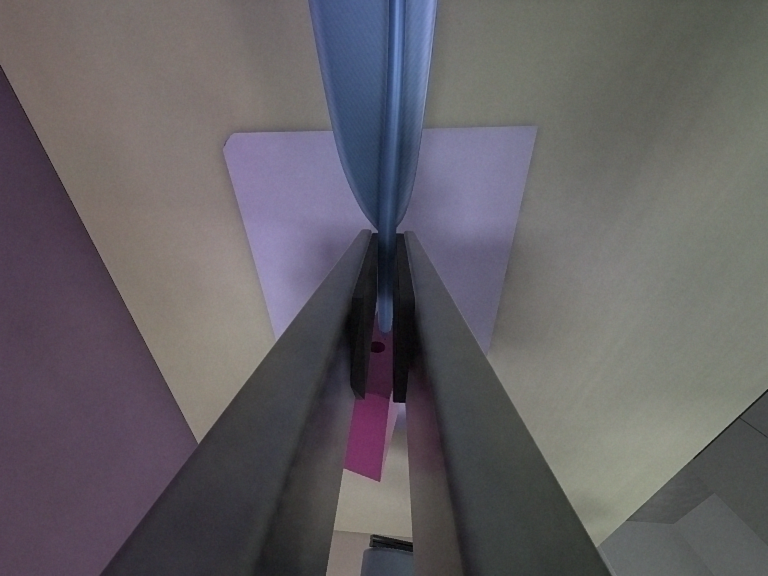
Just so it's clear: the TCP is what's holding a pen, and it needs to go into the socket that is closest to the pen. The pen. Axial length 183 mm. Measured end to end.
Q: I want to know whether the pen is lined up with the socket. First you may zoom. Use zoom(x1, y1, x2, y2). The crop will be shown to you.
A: zoom(320, 270, 420, 370)
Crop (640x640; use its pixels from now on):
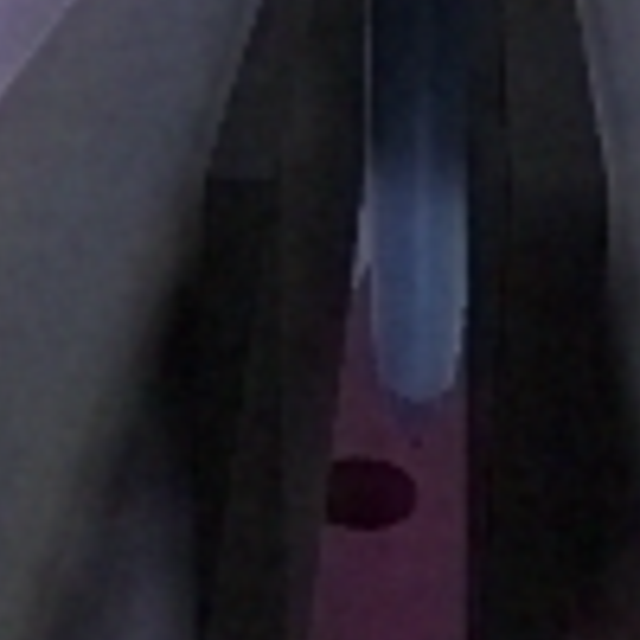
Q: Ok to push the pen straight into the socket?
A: No. Swing the pen's tail end 4° right and 12° away from the camera, pivoting on its leading end. Shift the pen 4 mm left and 3 mm toward the camera. Then push it straight in.
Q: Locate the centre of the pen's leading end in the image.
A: [414, 448]
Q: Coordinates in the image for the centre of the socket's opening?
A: [361, 492]
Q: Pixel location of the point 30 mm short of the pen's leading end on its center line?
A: [414, 158]
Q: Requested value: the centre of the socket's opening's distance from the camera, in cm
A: 12.2 cm
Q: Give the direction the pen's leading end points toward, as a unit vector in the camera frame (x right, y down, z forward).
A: [0.00, 0.79, 0.61]
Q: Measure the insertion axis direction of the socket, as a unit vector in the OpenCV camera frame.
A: [-0.07, 0.89, 0.44]
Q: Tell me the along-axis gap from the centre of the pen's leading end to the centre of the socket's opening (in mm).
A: 3 mm
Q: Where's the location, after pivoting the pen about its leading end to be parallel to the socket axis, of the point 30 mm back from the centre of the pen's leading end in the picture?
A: [444, 112]
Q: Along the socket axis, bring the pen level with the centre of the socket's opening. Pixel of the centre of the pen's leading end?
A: [412, 473]
